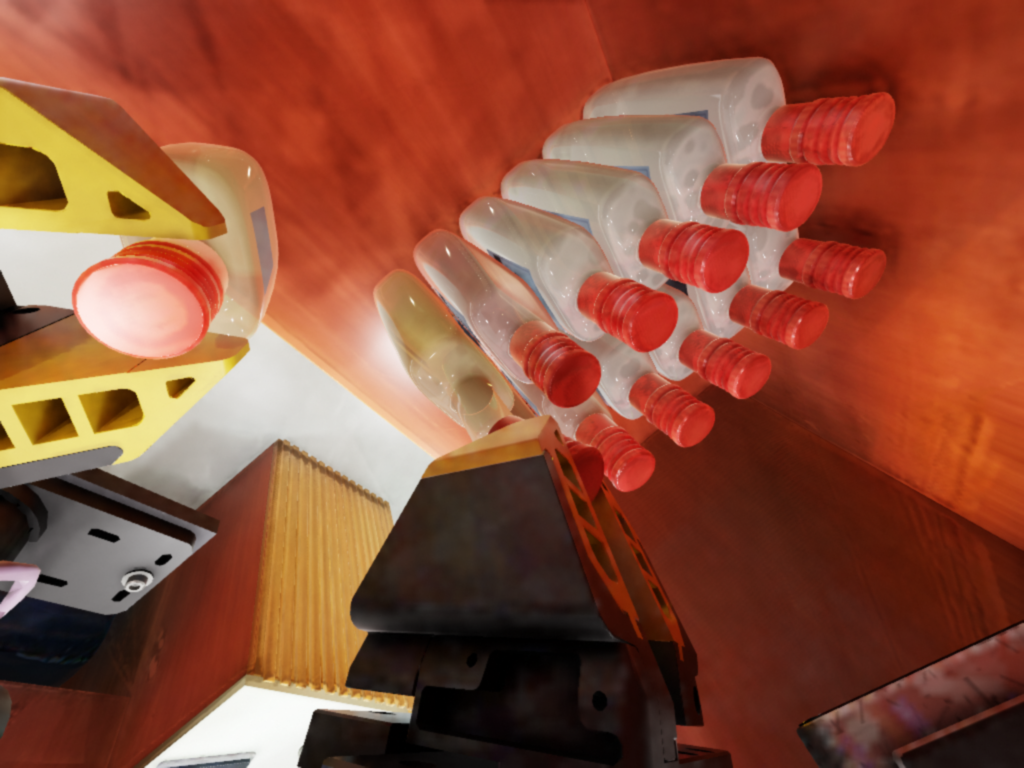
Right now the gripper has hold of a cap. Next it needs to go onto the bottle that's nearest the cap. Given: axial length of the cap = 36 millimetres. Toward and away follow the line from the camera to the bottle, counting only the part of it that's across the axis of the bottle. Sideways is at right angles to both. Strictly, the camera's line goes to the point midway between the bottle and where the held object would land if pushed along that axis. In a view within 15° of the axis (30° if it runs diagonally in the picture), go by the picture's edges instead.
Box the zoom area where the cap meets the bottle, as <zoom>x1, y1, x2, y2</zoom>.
<zoom>430, 380, 610, 560</zoom>
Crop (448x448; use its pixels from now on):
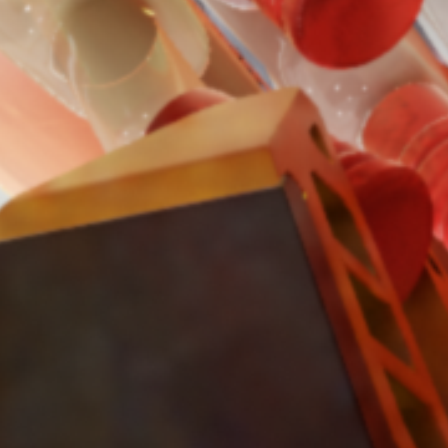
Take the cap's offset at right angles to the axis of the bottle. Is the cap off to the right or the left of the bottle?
It's off to the right.
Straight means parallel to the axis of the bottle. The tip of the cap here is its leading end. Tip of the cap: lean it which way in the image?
Right
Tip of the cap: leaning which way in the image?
Left
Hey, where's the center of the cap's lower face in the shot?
x=187, y=154
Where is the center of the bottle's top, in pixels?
x=169, y=140
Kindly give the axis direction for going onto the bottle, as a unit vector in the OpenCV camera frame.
[-0.39, -0.46, 0.80]
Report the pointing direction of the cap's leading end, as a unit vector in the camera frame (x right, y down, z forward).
[-0.66, -0.24, 0.71]
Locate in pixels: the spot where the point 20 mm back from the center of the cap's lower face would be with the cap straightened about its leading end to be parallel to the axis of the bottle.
x=244, y=241
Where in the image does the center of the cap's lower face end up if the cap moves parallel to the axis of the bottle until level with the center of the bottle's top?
x=177, y=139
